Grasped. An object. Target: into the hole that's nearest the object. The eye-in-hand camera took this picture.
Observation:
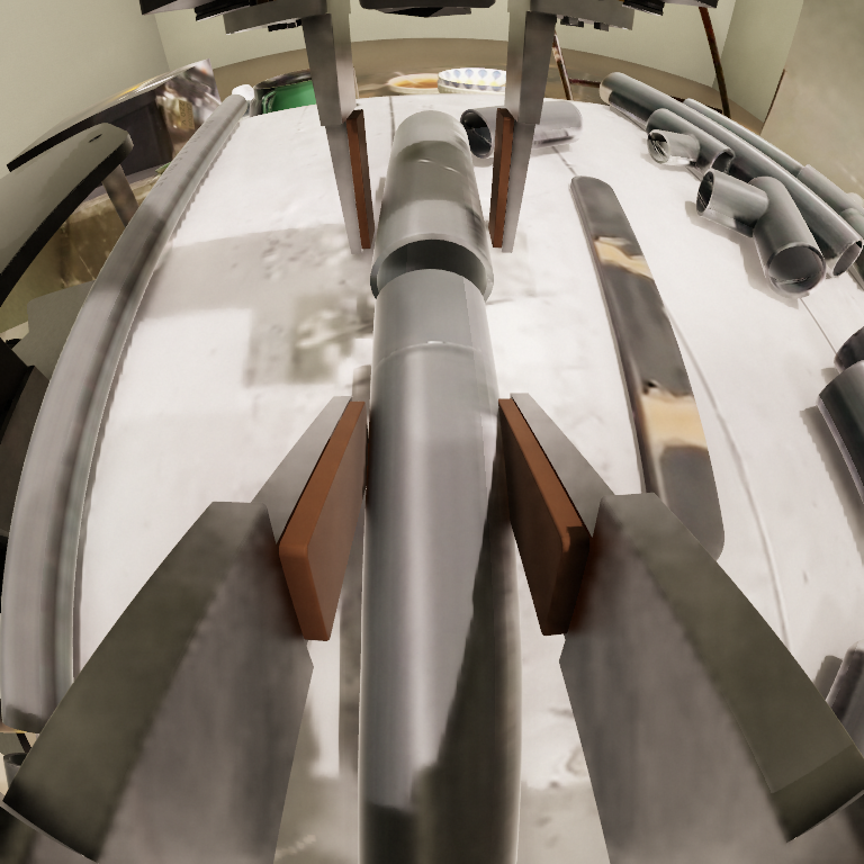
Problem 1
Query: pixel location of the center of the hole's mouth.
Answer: [431, 282]
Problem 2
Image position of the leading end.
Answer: [430, 310]
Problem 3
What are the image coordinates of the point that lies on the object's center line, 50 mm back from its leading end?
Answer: [432, 511]
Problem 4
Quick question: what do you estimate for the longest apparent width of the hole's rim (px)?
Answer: 109 px
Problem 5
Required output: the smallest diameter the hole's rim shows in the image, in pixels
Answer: 81 px
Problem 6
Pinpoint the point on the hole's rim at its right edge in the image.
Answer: [487, 283]
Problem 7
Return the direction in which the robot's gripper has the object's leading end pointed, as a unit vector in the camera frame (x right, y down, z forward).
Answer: [-0.01, -0.88, 0.47]
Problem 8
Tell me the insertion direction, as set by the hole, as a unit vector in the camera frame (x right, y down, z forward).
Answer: [-0.01, -0.88, 0.47]
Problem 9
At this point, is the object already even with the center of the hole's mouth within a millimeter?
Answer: No
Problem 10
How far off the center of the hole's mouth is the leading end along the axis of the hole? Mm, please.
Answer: 12.4 mm
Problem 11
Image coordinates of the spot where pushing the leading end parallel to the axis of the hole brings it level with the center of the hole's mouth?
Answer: [430, 277]
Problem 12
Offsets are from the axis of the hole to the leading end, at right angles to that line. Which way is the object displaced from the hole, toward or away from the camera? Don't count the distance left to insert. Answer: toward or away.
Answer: toward
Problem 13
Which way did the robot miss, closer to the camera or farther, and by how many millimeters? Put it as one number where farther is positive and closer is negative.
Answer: -1.7 mm
